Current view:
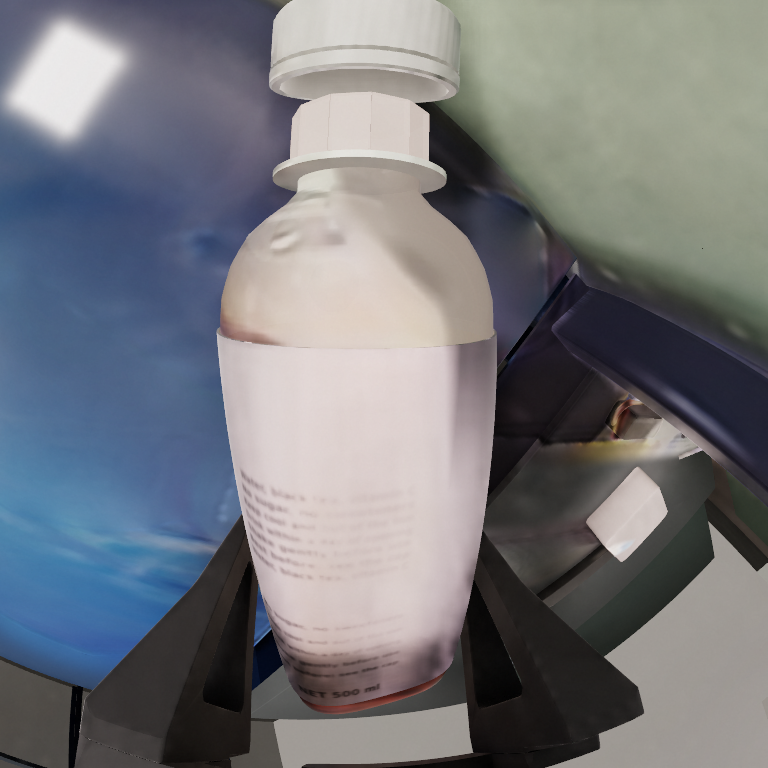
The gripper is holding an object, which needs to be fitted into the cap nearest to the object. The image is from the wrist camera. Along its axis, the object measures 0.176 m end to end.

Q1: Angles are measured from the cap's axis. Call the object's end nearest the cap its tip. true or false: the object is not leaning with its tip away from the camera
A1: false
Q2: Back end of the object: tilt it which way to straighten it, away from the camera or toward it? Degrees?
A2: Away from the camera, 14.9°
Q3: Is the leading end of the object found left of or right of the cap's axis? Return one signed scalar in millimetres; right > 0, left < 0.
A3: 0
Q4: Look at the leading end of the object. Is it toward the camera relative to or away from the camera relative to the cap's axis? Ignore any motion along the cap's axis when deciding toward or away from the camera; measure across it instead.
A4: Away
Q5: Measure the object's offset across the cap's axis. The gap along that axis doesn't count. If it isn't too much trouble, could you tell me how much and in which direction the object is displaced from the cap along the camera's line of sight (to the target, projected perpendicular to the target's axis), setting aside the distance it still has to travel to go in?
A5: 14 mm away from the camera
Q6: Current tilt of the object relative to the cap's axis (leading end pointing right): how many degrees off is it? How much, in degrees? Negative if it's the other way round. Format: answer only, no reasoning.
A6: -0.1
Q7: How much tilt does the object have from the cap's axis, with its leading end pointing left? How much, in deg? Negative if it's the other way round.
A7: 0.1
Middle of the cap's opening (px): [364, 88]
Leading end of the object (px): [361, 120]
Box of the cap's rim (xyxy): [281, 68, 448, 102]
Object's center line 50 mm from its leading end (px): [356, 319]
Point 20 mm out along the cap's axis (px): [361, 177]
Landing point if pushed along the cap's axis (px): [362, 99]
